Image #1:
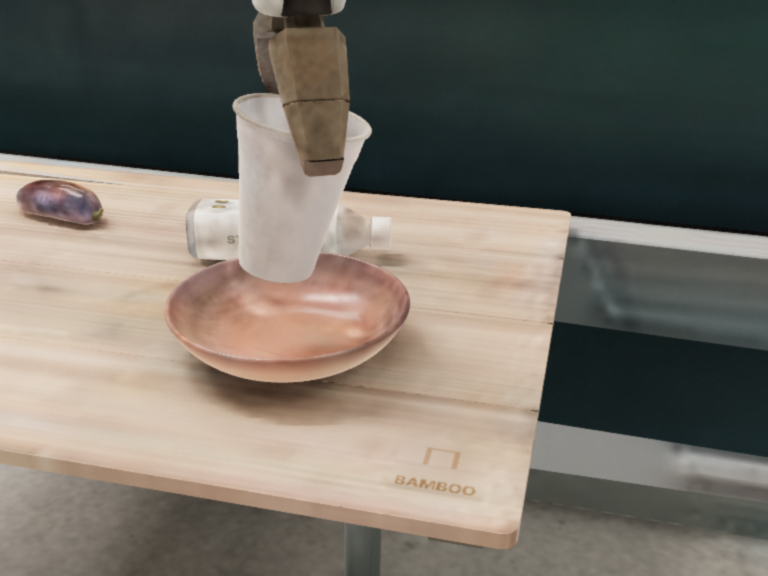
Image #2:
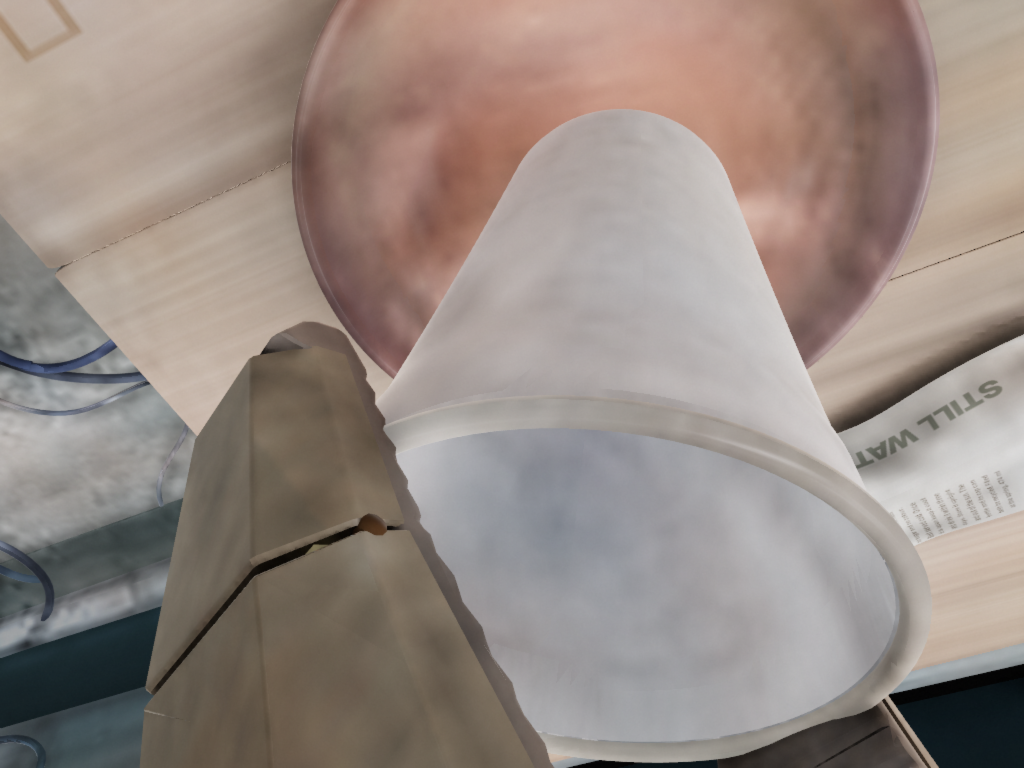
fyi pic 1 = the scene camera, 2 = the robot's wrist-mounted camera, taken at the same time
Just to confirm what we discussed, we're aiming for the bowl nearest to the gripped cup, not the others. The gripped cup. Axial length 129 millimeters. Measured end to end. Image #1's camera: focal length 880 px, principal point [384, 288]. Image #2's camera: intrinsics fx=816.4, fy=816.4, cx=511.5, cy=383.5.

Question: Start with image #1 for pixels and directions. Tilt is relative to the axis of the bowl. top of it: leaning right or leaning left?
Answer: right
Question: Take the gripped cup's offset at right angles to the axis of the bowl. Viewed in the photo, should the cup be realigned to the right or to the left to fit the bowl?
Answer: Right
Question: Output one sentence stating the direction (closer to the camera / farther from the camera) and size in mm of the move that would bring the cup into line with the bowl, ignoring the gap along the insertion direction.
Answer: Move it 16.2 mm farther from the camera.
